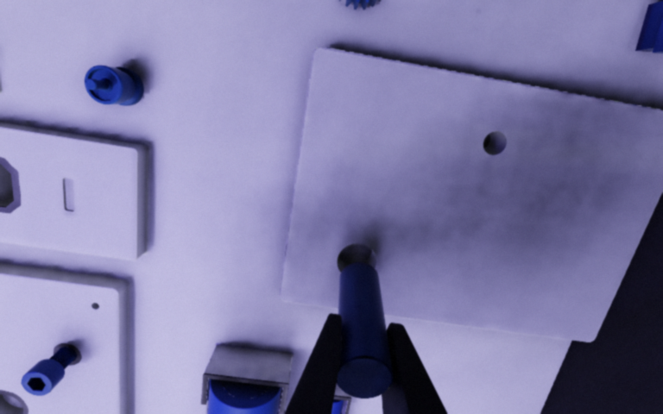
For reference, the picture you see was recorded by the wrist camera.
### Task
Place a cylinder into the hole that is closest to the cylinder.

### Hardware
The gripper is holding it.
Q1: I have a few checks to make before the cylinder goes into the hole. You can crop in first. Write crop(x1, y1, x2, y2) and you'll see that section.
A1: crop(240, 140, 470, 370)
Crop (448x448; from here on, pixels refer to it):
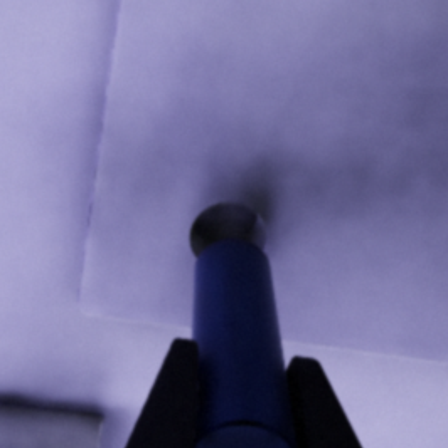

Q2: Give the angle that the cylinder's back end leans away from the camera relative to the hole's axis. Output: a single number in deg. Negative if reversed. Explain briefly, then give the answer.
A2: Leading end at (232, 270)
30 mm back along its center line: (237, 370)
If it were straight, that would be at (249, 357)
The difference has a component of 11.2 px farther from the camera
At about 5.04 px/mm, that's 11.2 / 5.04 = 2.2 mm
Its back end leans asin(2.2 / 30) = 4° that way, so its leading end points closer to the camera
So: 4

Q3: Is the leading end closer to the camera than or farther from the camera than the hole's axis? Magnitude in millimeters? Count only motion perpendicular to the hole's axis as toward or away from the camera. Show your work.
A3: Leading end at (232, 270), hole at (228, 237)
Gap along the axis ≈ 8.1 mm
Pushed straight in, it lands at (228, 252)
Its miss has a component of 14.5 px farther from the camera
Scale that way ≈ 4.08 px/mm
Offset = 14.5 / 4.08 = 3.6 mm
So: 3.6 mm farther
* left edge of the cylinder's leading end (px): (194, 275)
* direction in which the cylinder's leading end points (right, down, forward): [0.04, -0.37, 0.93]
